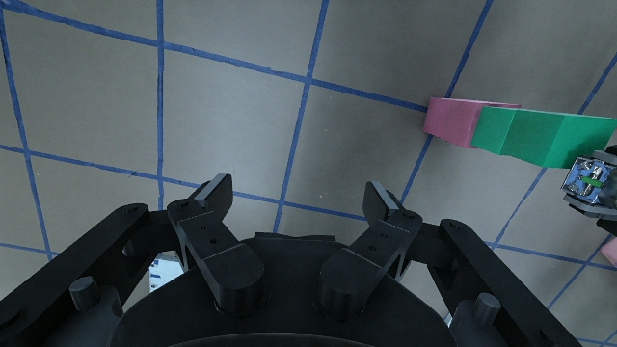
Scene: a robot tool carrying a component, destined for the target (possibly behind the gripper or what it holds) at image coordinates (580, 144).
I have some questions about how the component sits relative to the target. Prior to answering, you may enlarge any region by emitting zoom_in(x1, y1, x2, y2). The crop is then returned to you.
zoom_in(467, 110, 617, 260)
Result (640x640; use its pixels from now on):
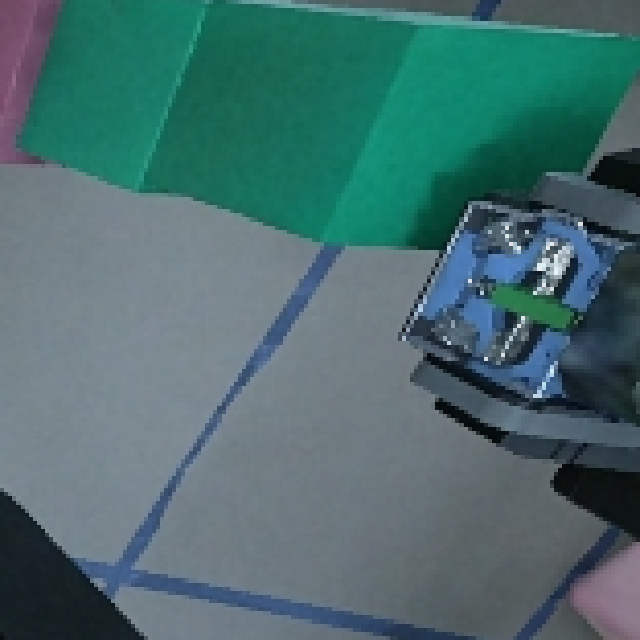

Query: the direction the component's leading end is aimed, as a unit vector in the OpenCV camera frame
[-0.12, -0.42, 0.90]

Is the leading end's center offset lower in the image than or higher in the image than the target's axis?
Lower

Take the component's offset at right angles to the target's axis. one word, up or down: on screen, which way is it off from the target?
down

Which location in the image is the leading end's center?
(485, 266)

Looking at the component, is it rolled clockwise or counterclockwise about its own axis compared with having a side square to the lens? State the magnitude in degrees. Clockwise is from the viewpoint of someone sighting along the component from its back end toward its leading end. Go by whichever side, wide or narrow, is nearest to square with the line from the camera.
Counterclockwise, 20°

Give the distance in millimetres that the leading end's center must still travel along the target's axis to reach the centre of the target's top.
10.6 mm

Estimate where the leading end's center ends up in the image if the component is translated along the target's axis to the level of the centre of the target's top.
(431, 248)

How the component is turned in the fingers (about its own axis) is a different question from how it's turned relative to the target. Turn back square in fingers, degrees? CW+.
+7°

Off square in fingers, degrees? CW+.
-7°

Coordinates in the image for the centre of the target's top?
(484, 146)

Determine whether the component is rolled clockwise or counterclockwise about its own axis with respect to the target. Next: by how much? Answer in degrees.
Counterclockwise, 6°

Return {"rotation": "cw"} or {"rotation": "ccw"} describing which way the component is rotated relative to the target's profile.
{"rotation": "ccw"}

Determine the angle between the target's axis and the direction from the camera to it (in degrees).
52°

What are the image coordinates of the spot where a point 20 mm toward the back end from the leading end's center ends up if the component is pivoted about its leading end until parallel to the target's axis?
(603, 304)

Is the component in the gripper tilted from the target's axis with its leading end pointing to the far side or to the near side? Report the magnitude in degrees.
Near side, 7°

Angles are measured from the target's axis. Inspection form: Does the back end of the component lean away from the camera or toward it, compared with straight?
The back end leans 7° away from the camera.

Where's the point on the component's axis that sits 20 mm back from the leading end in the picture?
(611, 310)

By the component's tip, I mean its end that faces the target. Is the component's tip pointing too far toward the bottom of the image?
No

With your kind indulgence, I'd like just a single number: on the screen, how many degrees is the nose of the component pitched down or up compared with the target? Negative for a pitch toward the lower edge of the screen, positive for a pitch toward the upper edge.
+2°

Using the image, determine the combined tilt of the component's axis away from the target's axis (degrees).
7°
